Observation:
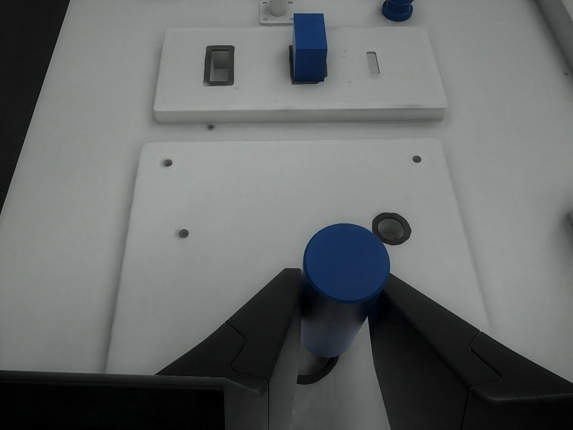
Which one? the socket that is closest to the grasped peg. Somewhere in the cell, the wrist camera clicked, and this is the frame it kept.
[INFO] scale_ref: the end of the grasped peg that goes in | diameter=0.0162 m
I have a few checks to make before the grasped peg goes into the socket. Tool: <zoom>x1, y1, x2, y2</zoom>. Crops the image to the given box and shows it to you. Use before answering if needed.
<zoom>220, 210, 430, 420</zoom>
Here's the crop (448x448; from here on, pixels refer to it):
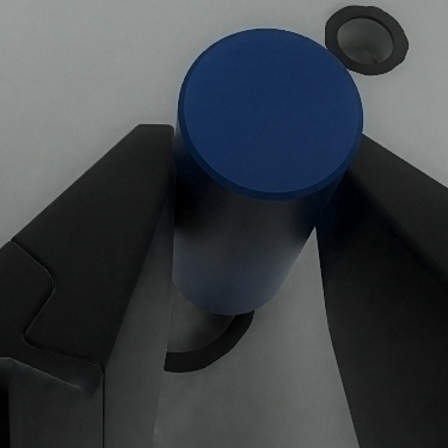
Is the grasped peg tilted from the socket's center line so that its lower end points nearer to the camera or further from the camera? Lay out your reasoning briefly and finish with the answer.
Lower end at (227, 252)
30 mm back along its center line: (248, 179)
If it were straight, that would be at (252, 160)
The difference has a component of 19.1 px nearer to the camera
At about 8.84 px/mm, that's 19.1 / 8.84 = 2.2 mm
Its back end leans asin(2.2 / 30) = 4° that way, so its lower end points further from the camera
Final answer: further
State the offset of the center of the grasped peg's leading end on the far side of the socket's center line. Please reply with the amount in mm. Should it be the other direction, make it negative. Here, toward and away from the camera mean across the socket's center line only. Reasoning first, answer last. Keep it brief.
Lower end at (227, 252), socket at (176, 287)
Gap along the axis ≈ 7.5 mm
Pushed straight in, it lands at (222, 269)
Its miss has a component of 28.4 px further from the camera
Scale that way ≈ 7.24 px/mm
Offset = 28.4 / 7.24 = 3.9 mm
Final answer: +3.9
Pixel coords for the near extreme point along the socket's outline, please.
(161, 351)
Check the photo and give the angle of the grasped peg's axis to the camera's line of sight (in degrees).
15°
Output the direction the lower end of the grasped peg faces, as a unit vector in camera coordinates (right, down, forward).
[0.00, 0.46, 0.89]
